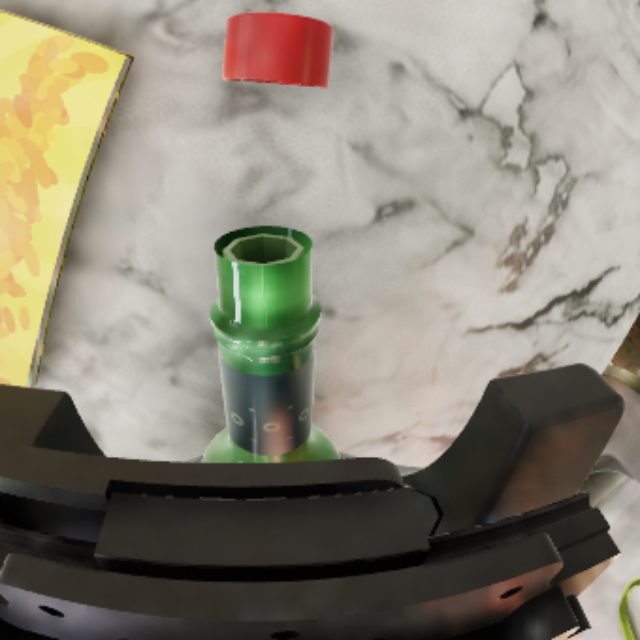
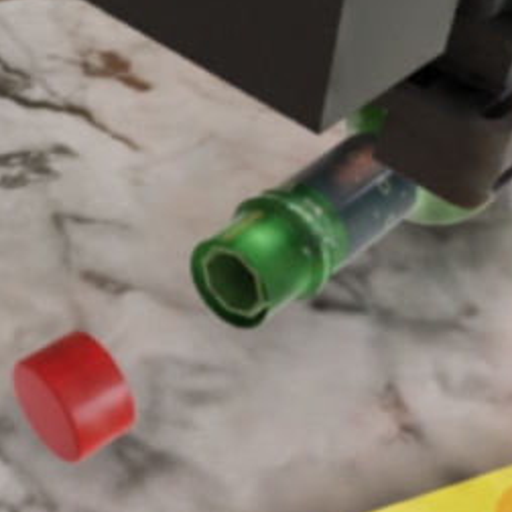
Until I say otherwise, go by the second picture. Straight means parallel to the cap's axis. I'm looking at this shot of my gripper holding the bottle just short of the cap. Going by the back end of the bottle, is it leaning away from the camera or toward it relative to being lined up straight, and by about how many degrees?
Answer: Away from the camera, 5°
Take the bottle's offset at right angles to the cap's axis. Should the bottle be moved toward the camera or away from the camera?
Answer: away from the camera
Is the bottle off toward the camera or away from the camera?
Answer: toward the camera
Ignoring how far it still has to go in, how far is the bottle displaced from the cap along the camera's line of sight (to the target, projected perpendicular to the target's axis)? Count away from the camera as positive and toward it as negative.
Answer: -5.0 mm
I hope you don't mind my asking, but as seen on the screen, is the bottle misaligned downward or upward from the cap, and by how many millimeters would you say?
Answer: Upward, 3.3 mm
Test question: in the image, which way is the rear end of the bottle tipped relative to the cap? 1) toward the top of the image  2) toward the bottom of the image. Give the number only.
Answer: 1
